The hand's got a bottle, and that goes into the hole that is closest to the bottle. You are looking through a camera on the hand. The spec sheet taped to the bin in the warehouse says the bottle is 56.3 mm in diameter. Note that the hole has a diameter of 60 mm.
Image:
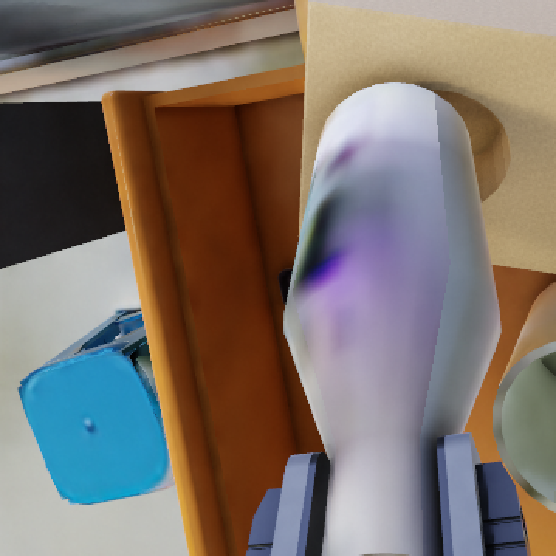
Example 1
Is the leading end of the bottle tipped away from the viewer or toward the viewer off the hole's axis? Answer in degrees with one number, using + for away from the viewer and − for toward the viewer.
0
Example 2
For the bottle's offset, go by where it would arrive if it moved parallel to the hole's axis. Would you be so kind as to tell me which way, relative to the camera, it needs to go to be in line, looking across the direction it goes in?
Away from the camera
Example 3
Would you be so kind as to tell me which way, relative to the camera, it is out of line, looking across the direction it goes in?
Toward the camera
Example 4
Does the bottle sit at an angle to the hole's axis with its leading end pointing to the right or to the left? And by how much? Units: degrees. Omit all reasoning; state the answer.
4° left
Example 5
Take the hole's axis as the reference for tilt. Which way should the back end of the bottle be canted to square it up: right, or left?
It should be canted left.
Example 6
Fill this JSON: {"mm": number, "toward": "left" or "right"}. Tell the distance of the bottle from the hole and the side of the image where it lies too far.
{"mm": 16, "toward": "left"}
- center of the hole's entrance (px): (434, 157)
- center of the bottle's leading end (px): (395, 140)
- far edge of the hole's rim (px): (427, 215)
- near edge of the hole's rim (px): (441, 90)
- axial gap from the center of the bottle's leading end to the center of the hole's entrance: 0.5 cm
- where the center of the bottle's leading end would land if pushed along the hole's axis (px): (396, 133)
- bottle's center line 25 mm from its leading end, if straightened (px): (389, 179)
